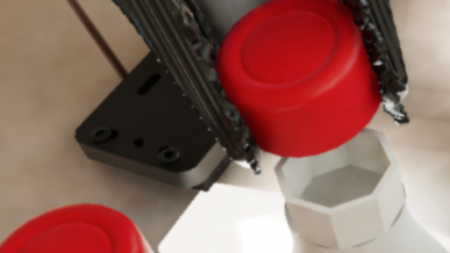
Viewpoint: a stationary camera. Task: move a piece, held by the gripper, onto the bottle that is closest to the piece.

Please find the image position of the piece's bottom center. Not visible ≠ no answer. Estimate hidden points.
[311, 97]

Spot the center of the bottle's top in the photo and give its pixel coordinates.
[335, 165]

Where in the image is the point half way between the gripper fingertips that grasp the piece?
[327, 134]

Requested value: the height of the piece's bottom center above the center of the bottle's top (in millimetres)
5.5

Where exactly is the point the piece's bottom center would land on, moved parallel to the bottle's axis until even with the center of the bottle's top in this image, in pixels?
[316, 117]

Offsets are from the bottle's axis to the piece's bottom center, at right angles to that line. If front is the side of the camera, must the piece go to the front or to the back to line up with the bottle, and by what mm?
To the front, 14.5 mm.

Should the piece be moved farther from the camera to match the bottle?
No

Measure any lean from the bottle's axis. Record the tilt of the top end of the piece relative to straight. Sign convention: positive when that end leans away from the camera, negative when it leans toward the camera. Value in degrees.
-5.1°

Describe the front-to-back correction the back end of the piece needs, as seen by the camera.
Leaning away from the camera
